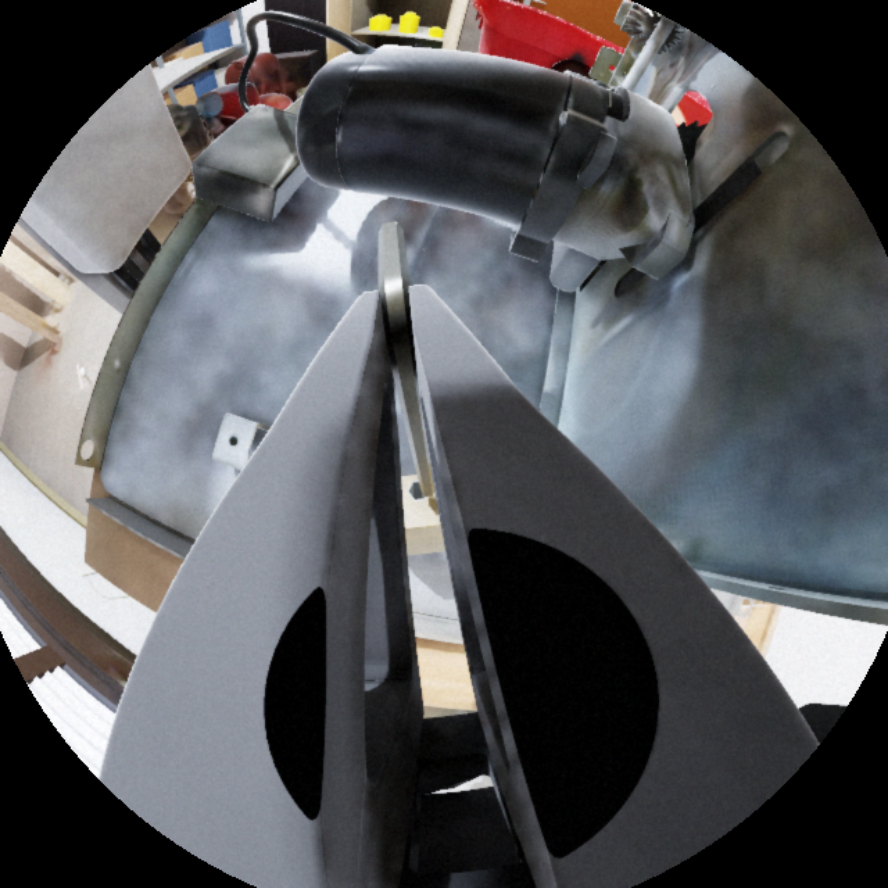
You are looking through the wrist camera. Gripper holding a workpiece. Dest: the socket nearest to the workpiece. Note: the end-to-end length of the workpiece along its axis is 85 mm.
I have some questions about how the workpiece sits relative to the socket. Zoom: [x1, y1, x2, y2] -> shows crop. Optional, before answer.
[360, 420, 500, 560]
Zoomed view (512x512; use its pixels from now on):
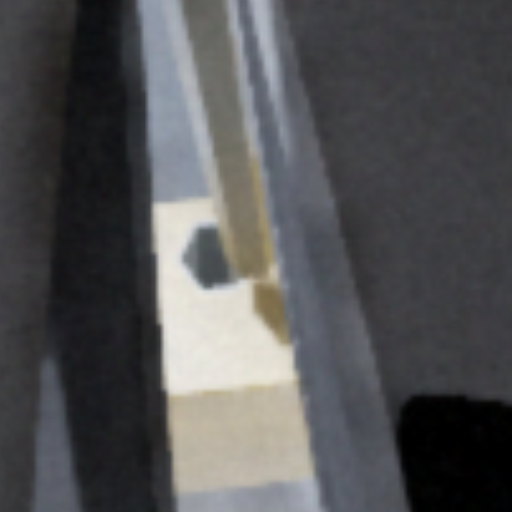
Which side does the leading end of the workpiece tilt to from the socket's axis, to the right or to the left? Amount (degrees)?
right, 4.7°
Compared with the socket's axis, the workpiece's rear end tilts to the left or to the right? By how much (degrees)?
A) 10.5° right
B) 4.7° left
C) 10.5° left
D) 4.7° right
B
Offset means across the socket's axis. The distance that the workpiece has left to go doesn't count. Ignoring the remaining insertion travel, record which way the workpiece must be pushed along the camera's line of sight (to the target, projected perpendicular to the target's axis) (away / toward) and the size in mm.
Away, 3.1 mm
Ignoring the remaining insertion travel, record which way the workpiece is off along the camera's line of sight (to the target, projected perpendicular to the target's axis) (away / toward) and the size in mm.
Toward, 3.1 mm
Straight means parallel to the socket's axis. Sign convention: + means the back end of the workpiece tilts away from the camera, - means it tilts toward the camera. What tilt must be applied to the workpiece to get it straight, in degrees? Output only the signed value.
+3.2
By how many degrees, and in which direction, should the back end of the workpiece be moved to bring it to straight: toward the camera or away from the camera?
3.2°, away from the camera
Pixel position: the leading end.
(252, 255)
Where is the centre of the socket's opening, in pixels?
(216, 255)
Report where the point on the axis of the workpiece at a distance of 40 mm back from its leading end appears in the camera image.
(215, 56)
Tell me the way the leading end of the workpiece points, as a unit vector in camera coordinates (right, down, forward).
[0.02, 0.47, 0.88]
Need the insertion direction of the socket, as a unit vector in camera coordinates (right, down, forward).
[-0.06, 0.52, 0.85]
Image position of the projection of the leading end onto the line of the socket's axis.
(215, 227)
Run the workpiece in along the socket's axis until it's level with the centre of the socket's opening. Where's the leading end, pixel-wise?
(250, 282)
